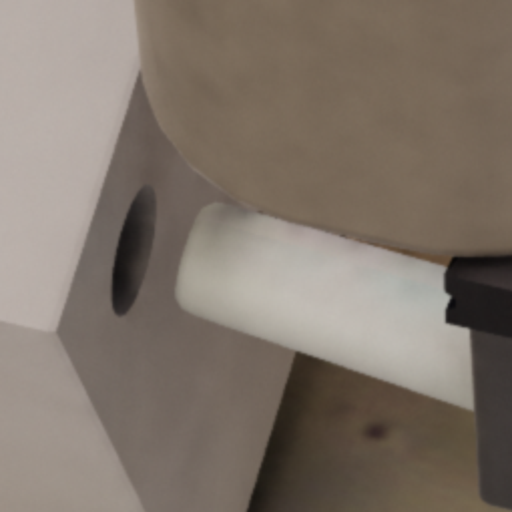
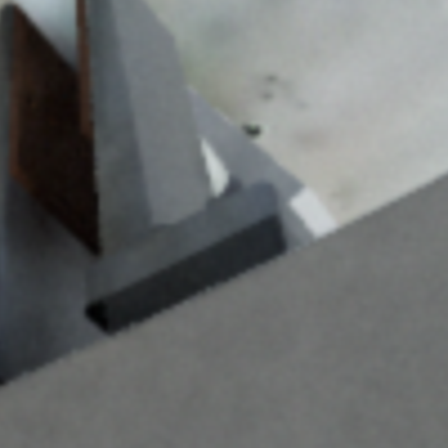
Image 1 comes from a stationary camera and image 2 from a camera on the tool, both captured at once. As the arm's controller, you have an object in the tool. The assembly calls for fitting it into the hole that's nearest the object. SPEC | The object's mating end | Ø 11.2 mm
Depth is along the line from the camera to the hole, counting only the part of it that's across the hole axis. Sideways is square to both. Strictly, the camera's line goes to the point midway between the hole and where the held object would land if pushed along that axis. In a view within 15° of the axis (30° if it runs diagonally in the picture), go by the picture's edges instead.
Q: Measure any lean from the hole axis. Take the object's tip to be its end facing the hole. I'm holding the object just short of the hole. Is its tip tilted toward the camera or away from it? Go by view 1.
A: Toward the camera.
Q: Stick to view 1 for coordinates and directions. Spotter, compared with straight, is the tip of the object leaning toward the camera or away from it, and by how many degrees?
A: Toward the camera, 5°
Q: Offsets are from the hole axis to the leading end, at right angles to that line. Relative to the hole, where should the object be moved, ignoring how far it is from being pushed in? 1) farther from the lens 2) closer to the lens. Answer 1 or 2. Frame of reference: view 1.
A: 1
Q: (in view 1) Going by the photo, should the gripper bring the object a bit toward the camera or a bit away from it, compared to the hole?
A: A bit away from the camera, 1.3 mm.
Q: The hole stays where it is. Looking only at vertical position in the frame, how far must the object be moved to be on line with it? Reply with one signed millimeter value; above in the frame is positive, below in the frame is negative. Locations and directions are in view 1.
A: -0.9 mm
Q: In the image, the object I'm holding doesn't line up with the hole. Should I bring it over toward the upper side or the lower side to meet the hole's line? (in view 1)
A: lower
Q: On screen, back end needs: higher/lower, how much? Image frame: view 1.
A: Higher, 4°
